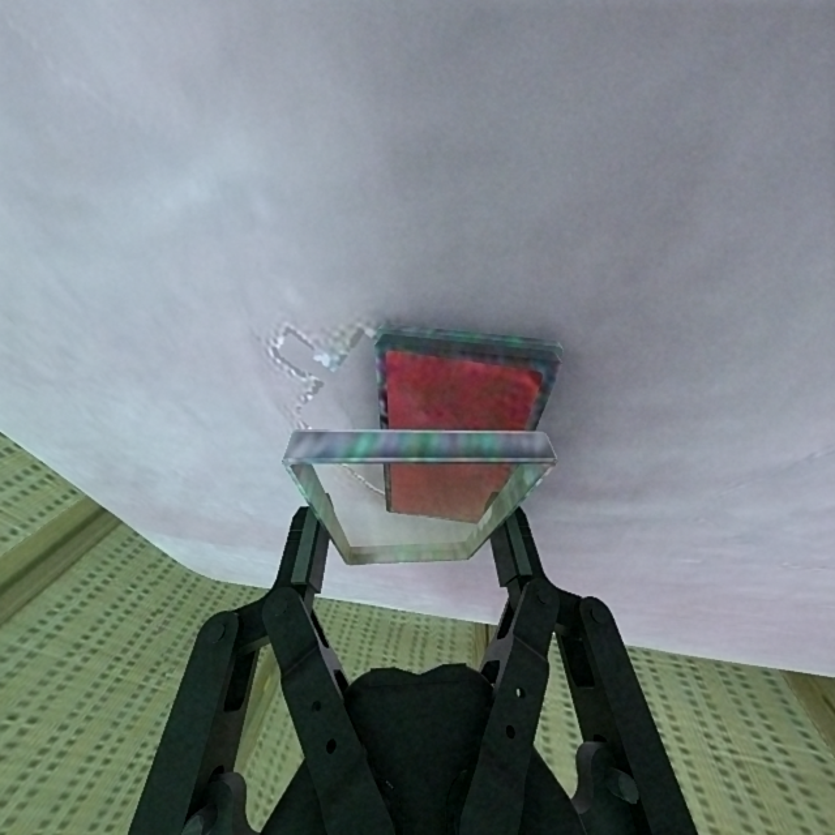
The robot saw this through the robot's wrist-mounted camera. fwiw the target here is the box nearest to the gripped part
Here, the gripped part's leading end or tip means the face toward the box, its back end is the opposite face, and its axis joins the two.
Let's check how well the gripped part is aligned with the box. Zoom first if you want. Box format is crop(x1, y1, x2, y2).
crop(240, 220, 660, 640)
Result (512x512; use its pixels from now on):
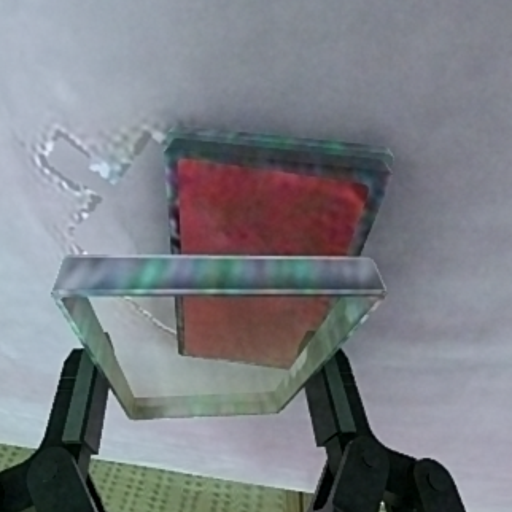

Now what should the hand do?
Swing the gripped part's back end 13° left and 12° towards the camera, pivoting on its leading end. Turn it 3° counterclockwise, as seen from its back end. Shift the gripped part 13 mm right and 11 mm towards the camera. Then push it straight on.

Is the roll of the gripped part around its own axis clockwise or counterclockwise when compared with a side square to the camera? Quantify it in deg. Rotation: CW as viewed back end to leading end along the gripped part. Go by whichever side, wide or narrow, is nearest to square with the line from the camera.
4° clockwise
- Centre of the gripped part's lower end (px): [211, 352]
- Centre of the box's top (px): [254, 290]
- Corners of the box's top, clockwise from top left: [161, 146], [396, 170], [312, 379], [177, 355]
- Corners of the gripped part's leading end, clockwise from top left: [58, 253], [378, 256], [277, 395], [130, 398]
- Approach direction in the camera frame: [0.18, -0.60, 0.78]
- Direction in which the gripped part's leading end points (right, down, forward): [-0.04, -0.77, 0.64]
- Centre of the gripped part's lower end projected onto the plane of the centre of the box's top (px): [222, 300]
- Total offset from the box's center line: 17 mm
